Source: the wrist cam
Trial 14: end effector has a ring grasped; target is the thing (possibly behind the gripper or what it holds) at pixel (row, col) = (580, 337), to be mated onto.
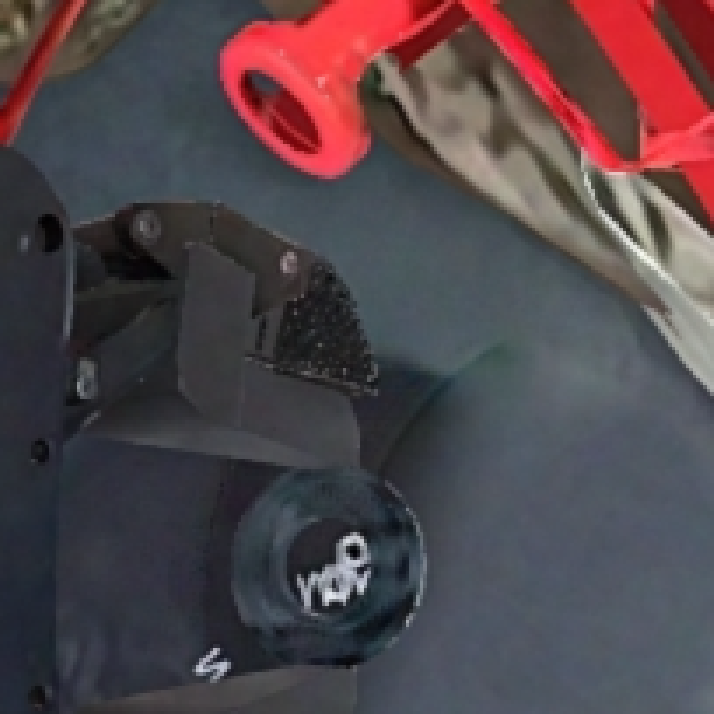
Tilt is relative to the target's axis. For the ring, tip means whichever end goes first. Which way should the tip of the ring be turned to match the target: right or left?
Left

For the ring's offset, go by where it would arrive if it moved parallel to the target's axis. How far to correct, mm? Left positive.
-5.3 mm
